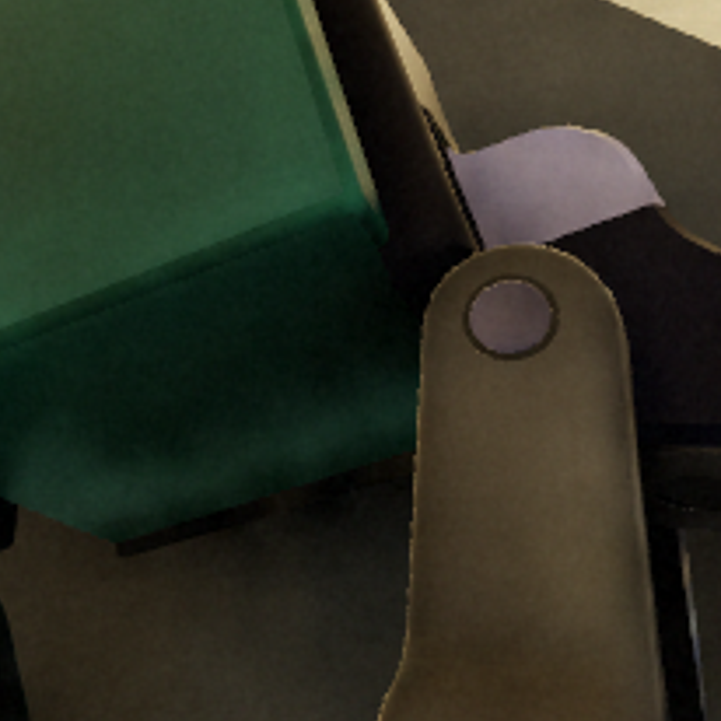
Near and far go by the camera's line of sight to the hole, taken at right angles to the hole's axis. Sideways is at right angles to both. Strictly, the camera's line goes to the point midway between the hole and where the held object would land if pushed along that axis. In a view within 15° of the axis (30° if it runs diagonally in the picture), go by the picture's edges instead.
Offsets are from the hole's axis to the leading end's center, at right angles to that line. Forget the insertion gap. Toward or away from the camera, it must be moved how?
Away from the camera
